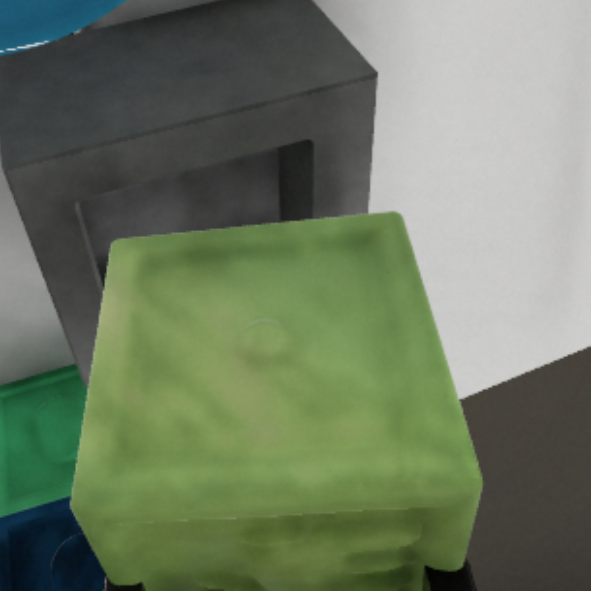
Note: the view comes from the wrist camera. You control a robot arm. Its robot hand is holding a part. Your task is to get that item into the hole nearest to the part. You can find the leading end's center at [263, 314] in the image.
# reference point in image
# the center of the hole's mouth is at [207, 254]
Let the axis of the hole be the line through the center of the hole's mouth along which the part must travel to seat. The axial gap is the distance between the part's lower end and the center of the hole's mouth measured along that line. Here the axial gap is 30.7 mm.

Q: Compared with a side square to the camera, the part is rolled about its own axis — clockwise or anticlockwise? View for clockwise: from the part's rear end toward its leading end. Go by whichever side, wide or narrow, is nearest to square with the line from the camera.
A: anticlockwise
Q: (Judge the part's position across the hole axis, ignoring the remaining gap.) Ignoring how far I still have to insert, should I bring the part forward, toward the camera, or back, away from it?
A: I should bring it back.
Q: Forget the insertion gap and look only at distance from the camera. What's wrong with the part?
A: Too close to the camera.
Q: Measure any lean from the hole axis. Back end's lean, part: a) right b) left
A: b
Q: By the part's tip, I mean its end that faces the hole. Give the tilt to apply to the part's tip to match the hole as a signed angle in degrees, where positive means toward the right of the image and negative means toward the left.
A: -15°
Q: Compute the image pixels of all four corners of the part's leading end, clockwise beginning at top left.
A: [108, 234], [401, 205], [393, 381], [159, 397]
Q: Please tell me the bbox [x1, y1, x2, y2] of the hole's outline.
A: [71, 137, 313, 352]
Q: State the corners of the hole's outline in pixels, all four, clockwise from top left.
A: [71, 200], [313, 137], [313, 296], [118, 352]
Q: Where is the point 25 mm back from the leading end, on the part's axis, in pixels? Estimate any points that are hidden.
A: [271, 420]
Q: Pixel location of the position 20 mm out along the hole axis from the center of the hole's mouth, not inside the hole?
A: [230, 313]
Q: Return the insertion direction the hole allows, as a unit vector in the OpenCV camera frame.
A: [-0.25, -0.63, 0.74]
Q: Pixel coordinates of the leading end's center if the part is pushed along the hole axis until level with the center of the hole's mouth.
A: [222, 220]
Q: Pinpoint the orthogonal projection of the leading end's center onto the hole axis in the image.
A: [245, 349]
